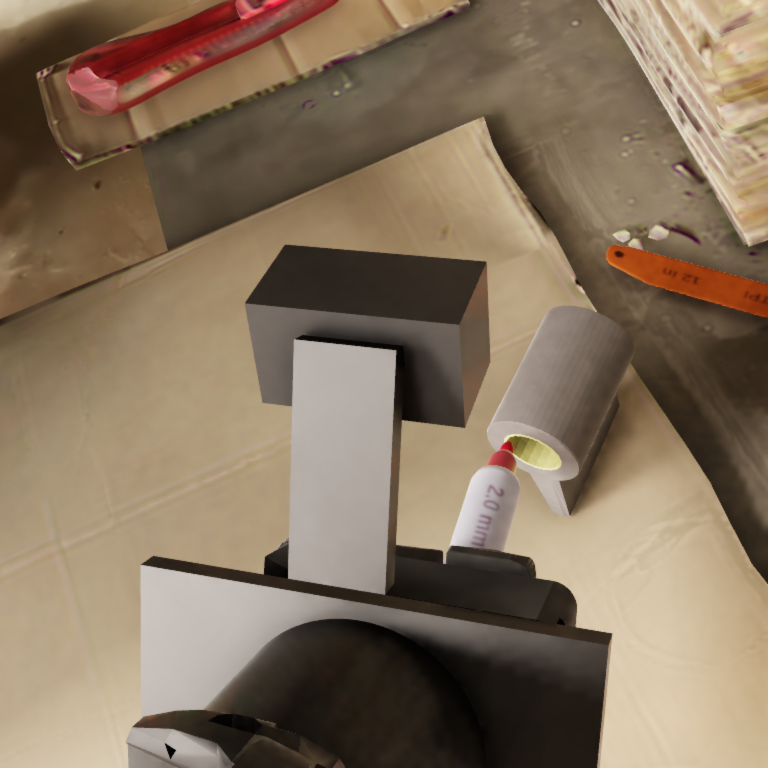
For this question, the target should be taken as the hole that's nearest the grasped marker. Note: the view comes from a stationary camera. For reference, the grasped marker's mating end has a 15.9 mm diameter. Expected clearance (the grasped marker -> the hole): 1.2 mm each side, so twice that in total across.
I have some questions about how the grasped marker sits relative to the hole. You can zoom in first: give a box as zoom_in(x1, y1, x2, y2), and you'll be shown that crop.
zoom_in(390, 360, 610, 580)
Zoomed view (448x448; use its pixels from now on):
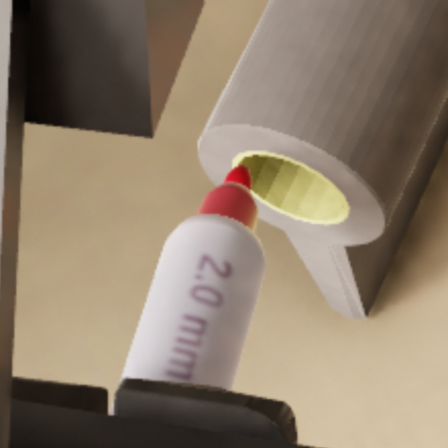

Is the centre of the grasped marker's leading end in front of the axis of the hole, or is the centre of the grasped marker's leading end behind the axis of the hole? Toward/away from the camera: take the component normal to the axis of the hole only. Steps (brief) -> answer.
Leading end at [242, 168], hole at [290, 188]
Gap along the axis ≈ 3.3 mm
Pushed straight in, it lands at [250, 151]
Its miss has a component of 15.6 px toward the viewer
Scale that way ≈ 2.64 px/mm
Offset = 15.6 / 2.64 = 5.9 mm
Final answer: in front

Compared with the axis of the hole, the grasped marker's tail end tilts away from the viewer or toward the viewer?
toward

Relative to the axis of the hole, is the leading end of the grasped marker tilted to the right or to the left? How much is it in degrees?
left, 7°

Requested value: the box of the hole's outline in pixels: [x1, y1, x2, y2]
[237, 154, 343, 220]

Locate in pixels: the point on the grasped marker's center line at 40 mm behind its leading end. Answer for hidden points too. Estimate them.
[184, 357]

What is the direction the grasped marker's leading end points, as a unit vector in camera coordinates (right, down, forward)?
[0.28, -0.67, 0.69]

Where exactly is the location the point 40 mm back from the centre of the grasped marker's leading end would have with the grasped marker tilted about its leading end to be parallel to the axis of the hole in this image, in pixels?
[137, 381]
